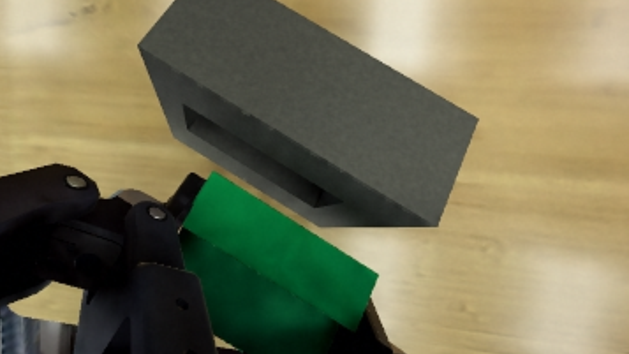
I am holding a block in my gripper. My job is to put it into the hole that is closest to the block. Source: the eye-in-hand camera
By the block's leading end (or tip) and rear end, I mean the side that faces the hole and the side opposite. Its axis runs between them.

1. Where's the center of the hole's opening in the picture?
(255, 161)

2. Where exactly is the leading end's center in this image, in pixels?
(283, 222)

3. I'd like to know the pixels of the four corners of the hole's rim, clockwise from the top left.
(181, 102), (345, 202), (314, 208), (187, 130)

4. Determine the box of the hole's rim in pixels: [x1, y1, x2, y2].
[181, 102, 345, 208]

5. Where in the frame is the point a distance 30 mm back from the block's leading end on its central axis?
(241, 302)

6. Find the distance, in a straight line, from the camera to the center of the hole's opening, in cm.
13.7 cm

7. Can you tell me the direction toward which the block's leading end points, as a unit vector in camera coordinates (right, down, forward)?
[0.50, -0.81, 0.30]

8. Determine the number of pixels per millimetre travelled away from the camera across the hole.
0.6

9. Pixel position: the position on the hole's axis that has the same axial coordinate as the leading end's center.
(234, 195)

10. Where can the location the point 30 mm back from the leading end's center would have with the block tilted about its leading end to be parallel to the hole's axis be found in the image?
(240, 302)

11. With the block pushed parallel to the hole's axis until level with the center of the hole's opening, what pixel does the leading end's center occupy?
(304, 183)

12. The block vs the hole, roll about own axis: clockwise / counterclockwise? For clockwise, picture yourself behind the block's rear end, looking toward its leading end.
Clockwise

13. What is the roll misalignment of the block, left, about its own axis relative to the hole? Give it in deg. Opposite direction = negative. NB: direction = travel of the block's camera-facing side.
-5

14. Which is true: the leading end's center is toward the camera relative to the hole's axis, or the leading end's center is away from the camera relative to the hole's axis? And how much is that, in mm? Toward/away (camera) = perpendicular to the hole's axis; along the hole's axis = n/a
Unclear from this view: probably between 16.0 mm toward and 3.0 mm toward. I'd look again from closer, or from another side.

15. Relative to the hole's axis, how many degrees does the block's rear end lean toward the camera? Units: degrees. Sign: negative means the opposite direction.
0

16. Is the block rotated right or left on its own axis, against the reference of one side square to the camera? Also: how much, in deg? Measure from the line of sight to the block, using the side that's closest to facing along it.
Right, 15°
